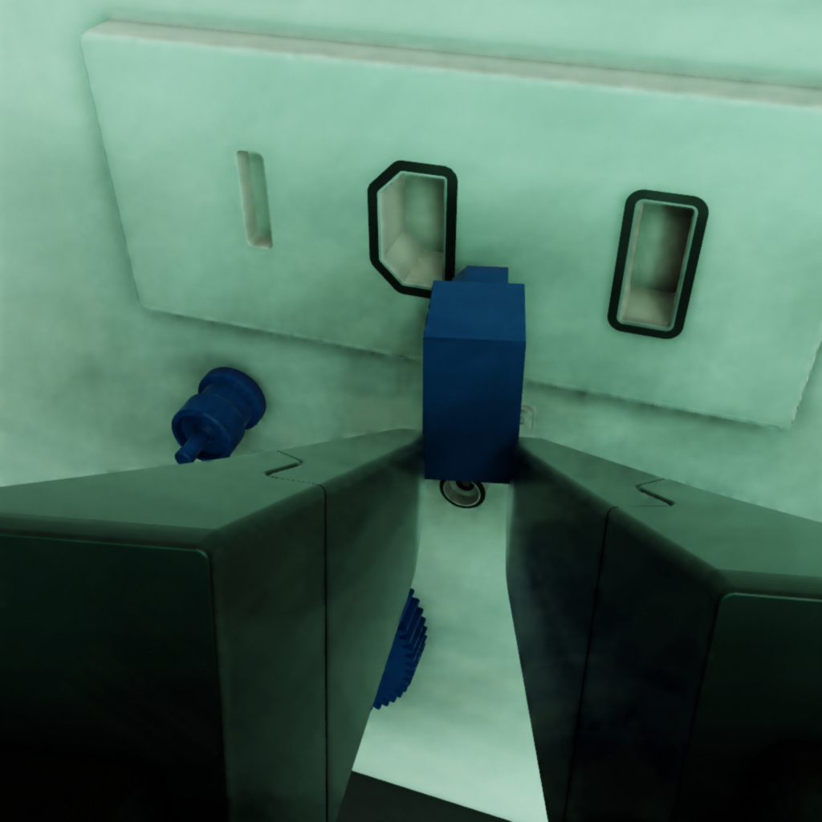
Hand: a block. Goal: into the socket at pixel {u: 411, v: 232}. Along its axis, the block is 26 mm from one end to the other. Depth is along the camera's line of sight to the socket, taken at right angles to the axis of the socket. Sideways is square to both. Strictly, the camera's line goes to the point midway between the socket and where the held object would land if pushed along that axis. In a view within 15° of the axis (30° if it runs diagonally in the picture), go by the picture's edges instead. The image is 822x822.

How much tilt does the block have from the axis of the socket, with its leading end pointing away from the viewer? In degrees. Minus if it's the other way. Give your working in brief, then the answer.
Leading end at (478, 318)
20 mm back along its center line: (473, 388)
If it were straight, that would be at (438, 395)
The difference has a component of 21.4 px toward the viewer
At about 5.94 px/mm, that's 21.4 / 5.94 = 3.6 mm
Its rear end leans asin(3.6 / 20) = 10° that way, so its leading end points away from the viewer
Final answer: +10
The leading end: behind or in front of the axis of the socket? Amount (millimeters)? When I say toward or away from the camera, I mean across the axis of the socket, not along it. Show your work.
Leading end at (478, 318), socket at (411, 232)
Gap along the axis ≈ 9.8 mm
Pushed straight in, it lands at (494, 286)
Its miss has a component of 2.1 px away from the viewer
Scale that way ≈ 5.5 px/mm
Offset = 2.1 / 5.5 = 0.4 mm
Final answer: behind, 0.4 mm
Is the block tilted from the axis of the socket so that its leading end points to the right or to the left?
left
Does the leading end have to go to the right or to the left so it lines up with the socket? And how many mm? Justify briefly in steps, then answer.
Leading end at (478, 318), socket at (411, 232)
Gap along the axis ≈ 9.8 mm
Pushed straight in, it lands at (494, 286)
Its miss has a component of 99.0 px to the right
Scale that way ≈ 6.41 px/mm
Offset = 99.0 / 6.41 = 15.4 mm
Final answer: left, 15.4 mm
